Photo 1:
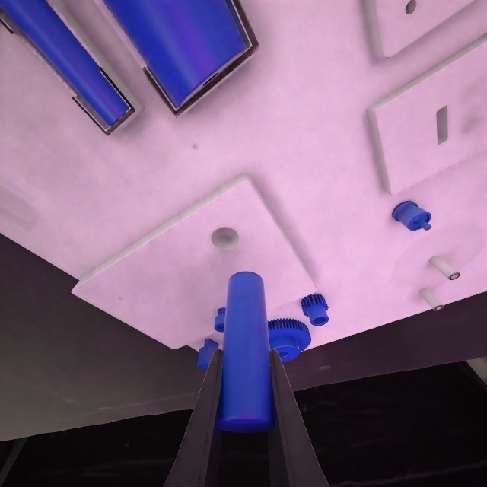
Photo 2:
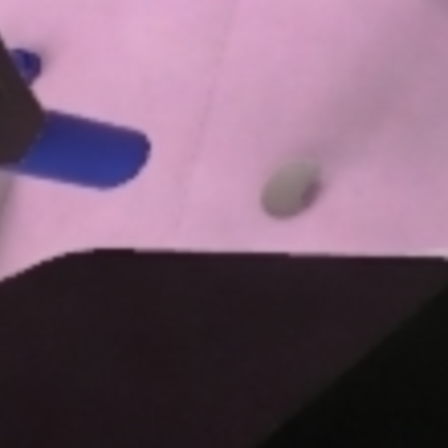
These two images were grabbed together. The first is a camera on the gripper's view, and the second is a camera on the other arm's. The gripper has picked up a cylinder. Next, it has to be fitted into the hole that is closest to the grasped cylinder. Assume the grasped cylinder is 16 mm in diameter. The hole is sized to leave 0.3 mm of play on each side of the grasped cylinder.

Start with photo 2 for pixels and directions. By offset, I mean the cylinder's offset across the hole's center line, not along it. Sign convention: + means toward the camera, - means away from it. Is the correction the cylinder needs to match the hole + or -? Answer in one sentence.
The correction is +.
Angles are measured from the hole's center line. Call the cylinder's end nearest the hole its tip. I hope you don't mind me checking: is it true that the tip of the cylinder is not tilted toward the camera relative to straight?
Yes
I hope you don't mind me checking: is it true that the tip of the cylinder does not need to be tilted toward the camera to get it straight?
No
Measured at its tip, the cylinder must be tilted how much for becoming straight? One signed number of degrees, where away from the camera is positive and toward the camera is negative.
-3°
